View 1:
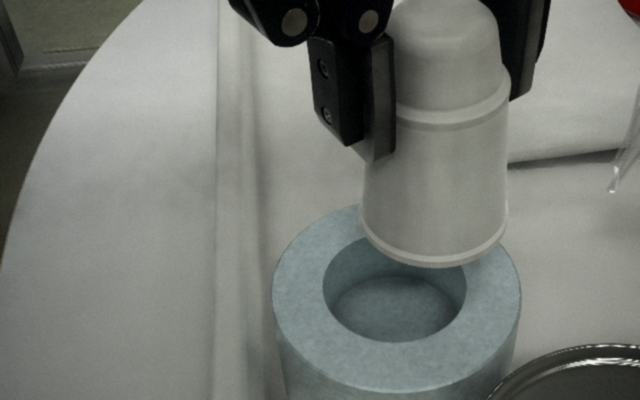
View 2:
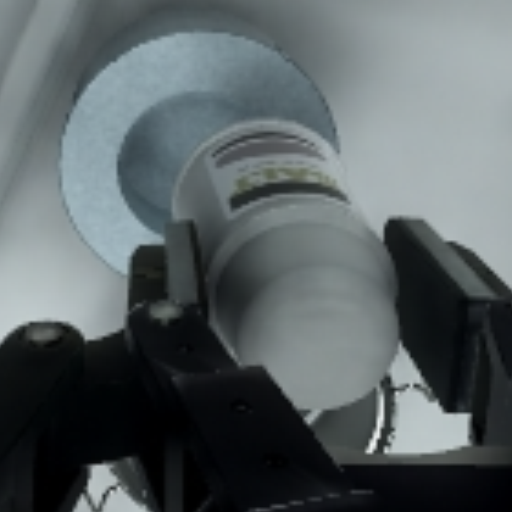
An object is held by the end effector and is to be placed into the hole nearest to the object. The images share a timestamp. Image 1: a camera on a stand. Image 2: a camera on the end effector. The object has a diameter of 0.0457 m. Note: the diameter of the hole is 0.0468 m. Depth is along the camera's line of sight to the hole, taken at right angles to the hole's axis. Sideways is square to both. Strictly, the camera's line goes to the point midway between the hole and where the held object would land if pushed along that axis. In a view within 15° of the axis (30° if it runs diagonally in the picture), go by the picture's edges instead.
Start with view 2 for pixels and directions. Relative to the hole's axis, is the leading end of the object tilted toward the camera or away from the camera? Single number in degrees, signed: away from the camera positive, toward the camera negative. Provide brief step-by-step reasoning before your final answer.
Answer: If it were straight, the object would be seen about 23° from end-on
It's seen about 23° from end-on
Its back end leans 23 - 23 = 0°
=> 0
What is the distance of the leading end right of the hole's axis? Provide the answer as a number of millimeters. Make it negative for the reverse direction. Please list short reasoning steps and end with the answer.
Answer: Leading end at [260, 202], hole at [197, 169]
Gap along the axis ≈ 24.7 mm
Pushed straight in, it lands at [246, 171]
Its miss has a component of 45.9 px right
Scale that way ≈ 3.48 px/mm
Offset = 45.9 / 3.48 = 13.2 mm
=> 13.2
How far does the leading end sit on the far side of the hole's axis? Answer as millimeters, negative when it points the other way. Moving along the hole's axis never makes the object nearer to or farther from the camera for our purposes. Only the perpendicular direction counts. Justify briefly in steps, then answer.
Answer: View 2: leading end at [260, 202], hole at [197, 169]
View 1: leading end at [432, 213], hole at [393, 283]
Let g be the gap along the axis, d the offset away from view 2's camera, and s the offset to the right in view 2
s ≈ 13.2 mm
In view 2 it looks 12.0 mm out along the axis: 0.33 g + 0.94 d - 0.08 s = 12.0
In view 1 it looks 21.7 mm out along the axis: 0.65 g - 0.46 d + 0.61 s = 21.7
Solving: g = 24.7 mm, d = 5.2 mm
=> 5.2
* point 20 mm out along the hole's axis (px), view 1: [393, 241]
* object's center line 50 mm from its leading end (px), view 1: [437, 80]
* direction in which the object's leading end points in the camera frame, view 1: [0.07, 0.72, 0.69]
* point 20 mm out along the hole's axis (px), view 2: [203, 194]
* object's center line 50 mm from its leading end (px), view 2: [299, 295]
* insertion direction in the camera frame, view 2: [0.03, -0.29, 0.96]
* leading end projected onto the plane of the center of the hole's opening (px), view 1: [430, 266]
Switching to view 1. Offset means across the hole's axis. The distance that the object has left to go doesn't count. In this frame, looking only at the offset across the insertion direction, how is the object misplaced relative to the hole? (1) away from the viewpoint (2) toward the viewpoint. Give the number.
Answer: 1
